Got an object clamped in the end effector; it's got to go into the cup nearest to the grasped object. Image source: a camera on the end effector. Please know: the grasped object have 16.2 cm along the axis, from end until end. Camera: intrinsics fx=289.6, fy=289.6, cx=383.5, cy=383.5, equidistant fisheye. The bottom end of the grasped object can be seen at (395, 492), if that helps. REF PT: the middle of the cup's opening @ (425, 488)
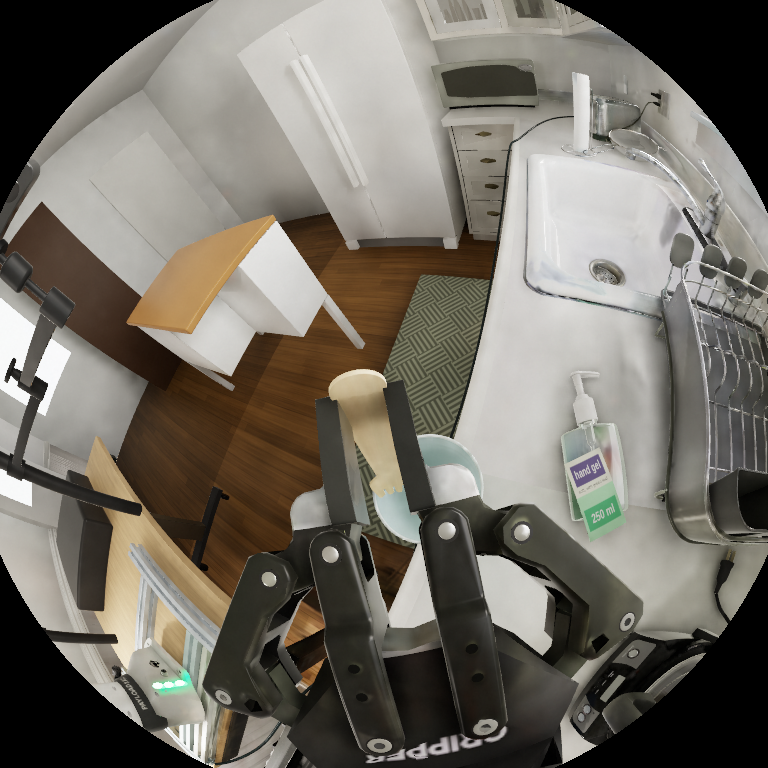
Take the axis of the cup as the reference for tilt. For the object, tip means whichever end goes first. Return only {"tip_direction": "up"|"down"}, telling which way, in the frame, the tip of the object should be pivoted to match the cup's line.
{"tip_direction": "up"}
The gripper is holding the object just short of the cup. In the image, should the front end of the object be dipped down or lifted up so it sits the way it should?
up
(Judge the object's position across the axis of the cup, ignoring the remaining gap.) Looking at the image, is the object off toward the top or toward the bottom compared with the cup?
It's off toward the bottom of the image.
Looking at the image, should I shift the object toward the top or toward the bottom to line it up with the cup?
Shift it toward the top of the image.
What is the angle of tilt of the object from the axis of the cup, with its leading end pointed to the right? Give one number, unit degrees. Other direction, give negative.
-12.3
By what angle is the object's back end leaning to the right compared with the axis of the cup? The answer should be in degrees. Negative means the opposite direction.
12.3
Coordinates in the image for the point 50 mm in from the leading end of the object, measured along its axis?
(390, 477)
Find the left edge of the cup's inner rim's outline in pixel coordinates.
(374, 490)
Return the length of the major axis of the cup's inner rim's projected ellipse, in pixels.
107 px
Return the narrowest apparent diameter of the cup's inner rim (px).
103 px
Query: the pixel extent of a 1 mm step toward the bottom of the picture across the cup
1.3
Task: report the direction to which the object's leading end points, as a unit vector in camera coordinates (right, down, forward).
[0.11, 0.54, 0.84]
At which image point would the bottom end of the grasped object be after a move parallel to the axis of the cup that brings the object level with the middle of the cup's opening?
(397, 493)
